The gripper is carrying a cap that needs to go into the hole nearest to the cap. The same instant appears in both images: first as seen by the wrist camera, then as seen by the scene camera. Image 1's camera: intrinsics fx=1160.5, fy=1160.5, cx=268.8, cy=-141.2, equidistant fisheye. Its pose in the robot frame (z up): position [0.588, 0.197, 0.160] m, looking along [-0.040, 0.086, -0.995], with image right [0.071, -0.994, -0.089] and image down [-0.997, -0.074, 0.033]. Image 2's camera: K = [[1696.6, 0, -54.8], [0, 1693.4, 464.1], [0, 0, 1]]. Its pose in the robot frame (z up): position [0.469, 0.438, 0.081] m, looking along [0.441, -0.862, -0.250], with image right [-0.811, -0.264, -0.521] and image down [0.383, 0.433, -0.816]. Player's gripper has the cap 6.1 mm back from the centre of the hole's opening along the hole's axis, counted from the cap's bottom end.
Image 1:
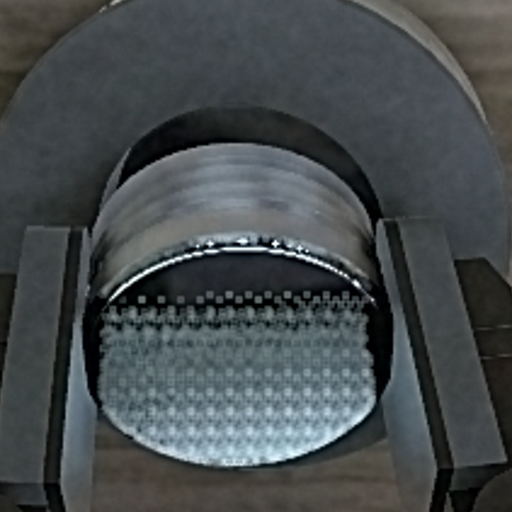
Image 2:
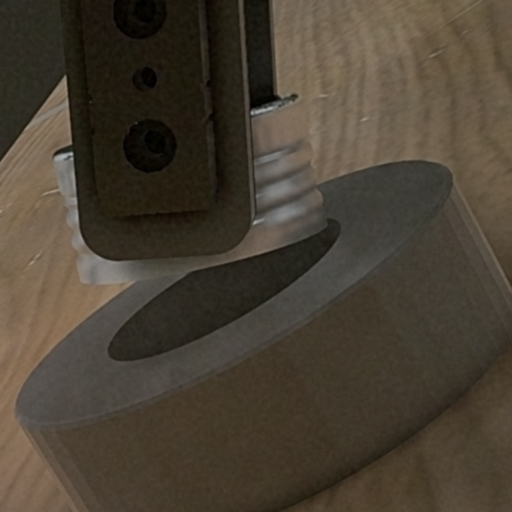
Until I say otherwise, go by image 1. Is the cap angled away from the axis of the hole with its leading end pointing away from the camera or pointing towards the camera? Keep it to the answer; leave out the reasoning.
towards
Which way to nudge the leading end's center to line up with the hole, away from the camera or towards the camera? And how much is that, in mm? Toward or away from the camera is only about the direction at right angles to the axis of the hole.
0 mm
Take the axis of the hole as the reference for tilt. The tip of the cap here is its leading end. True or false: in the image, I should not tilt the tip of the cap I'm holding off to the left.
True
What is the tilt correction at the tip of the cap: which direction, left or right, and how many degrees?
Right, 13°
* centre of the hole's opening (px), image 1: (239, 244)
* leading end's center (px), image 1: (232, 263)
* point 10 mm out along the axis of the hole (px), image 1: (230, 273)
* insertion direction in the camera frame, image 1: [0.09, -0.03, 1.00]
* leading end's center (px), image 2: (202, 251)
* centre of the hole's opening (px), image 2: (221, 288)
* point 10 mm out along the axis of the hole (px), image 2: (187, 228)
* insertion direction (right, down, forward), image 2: [0.52, 0.82, 0.25]
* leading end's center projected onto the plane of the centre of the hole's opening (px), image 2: (223, 288)
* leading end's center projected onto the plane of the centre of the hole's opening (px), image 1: (238, 245)
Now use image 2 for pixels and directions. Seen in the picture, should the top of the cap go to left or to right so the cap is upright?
left
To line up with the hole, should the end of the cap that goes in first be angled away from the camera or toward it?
away
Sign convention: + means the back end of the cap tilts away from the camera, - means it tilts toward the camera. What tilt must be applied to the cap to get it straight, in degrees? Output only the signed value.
-5
